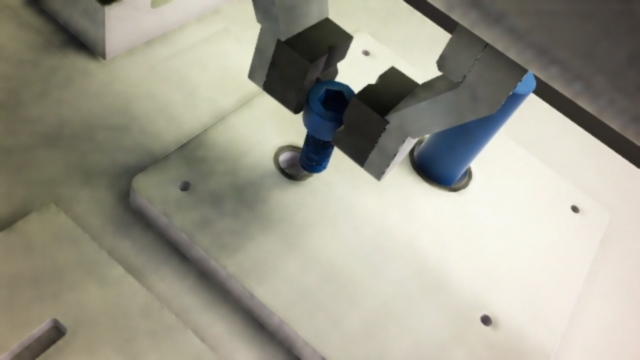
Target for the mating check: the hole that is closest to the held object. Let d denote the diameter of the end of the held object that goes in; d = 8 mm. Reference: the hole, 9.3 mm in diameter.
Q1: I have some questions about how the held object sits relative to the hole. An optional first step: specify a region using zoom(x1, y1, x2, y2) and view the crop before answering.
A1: zoom(230, 80, 390, 240)
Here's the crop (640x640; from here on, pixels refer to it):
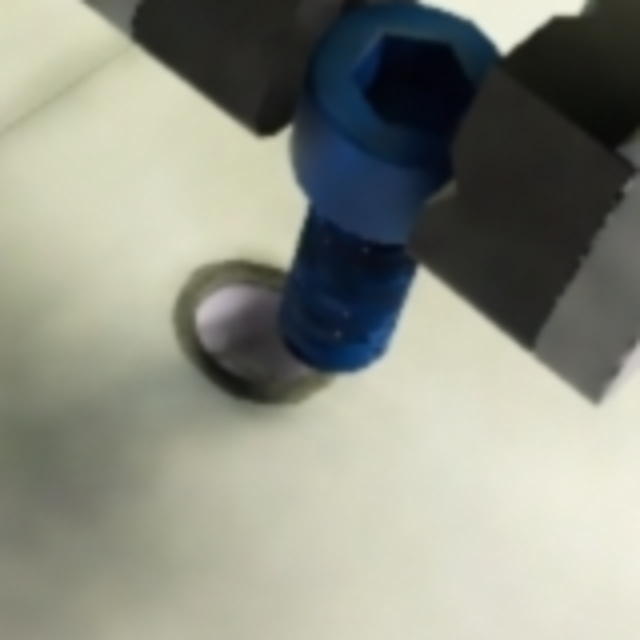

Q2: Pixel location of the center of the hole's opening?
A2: [259, 330]

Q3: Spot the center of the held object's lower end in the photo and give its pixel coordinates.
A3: [333, 329]

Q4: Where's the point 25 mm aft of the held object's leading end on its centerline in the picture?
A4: [405, 112]

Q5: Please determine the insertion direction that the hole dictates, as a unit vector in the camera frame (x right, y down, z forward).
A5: [-0.30, 0.58, 0.76]

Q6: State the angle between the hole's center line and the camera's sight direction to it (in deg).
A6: 41 degrees

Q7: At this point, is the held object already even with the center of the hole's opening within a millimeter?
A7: No

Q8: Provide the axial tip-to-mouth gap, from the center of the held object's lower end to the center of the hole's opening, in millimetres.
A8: 5.8 mm

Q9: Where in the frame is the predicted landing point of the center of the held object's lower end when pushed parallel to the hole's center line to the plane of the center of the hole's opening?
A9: [310, 377]

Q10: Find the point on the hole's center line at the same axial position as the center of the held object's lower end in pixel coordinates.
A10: [280, 281]

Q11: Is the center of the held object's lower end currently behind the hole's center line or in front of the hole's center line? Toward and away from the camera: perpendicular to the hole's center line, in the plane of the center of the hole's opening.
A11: In front

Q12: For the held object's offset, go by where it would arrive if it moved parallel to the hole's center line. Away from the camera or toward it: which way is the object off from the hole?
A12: toward

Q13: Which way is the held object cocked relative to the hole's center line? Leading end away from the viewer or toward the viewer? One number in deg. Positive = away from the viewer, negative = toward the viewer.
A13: 9

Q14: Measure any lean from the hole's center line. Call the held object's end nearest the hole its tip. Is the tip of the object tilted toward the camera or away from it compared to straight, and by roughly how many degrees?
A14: Away from the camera, 9°

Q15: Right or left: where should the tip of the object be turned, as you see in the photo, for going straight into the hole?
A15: left

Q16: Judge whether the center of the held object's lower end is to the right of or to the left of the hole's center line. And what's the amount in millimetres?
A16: Right, 4.7 mm

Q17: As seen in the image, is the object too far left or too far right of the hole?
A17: Too far right
